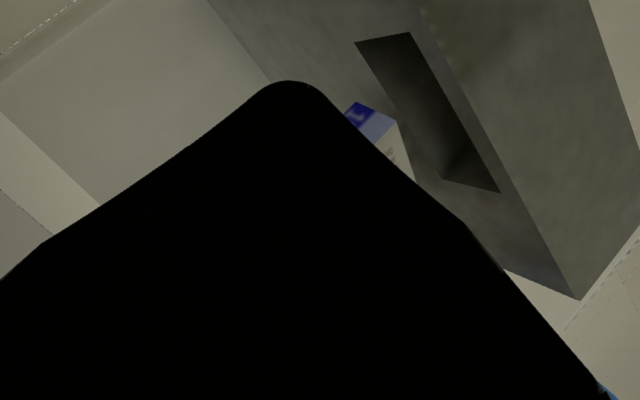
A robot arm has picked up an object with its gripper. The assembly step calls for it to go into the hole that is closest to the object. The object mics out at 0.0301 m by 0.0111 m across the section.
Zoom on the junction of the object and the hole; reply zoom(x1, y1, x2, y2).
zoom(220, 0, 540, 320)
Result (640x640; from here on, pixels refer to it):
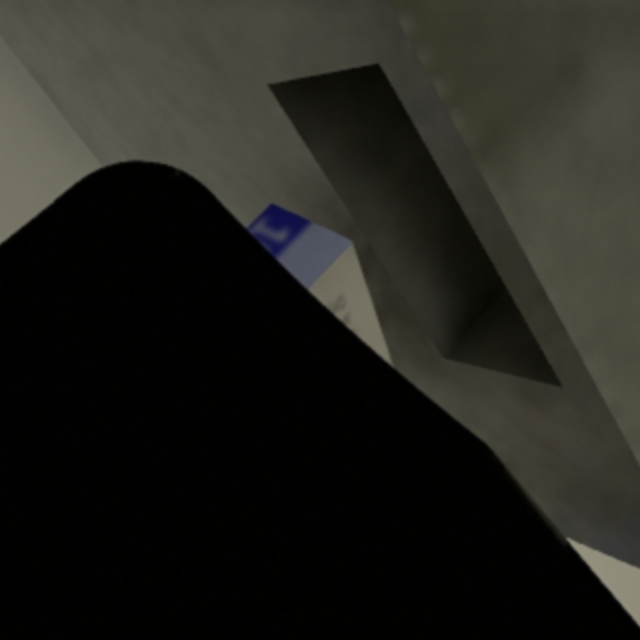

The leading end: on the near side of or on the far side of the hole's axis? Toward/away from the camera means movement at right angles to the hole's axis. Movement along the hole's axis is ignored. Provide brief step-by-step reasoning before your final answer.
Leading end at [347, 318], hole at [417, 237]
Gap along the axis ≈ 4.2 mm
Pushed straight in, it lands at [373, 291]
Its miss has a component of 68.6 px to the far side
Scale that way ≈ 4.35 px/mm
Offset = 68.6 / 4.35 = 15.8 mm
Answer: Far side

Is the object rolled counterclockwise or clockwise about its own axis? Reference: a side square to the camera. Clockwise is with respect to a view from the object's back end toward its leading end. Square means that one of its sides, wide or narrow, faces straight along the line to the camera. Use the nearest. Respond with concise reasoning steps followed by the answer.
Across its leading end, its midline runs from [311, 298] to [386, 339]
Square to the camera, that would run from [310, 283] to [385, 353]
So it's rolled about 36° counterclockwise
Answer: Counterclockwise

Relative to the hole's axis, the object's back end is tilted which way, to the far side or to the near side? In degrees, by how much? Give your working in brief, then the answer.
If it were straight, the object would be seen about 69° from end-on
It's seen about 69° from end-on
Its back end leans 69 - 69 = 0°
Answer: 0°

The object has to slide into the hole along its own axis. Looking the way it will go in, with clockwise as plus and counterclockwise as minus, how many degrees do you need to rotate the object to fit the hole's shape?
-23°

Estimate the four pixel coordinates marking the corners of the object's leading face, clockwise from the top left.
[271, 202], [354, 241], [411, 415], [342, 374]

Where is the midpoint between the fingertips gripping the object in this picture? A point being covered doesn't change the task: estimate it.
[90, 548]

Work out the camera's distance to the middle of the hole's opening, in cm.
8.6 cm

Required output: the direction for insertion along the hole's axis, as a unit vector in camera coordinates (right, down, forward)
[0.69, -0.70, 0.18]

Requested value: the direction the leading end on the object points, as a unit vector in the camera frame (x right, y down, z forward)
[0.69, -0.70, 0.18]

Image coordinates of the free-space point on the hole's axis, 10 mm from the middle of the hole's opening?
[345, 312]

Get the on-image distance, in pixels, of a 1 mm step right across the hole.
10.9
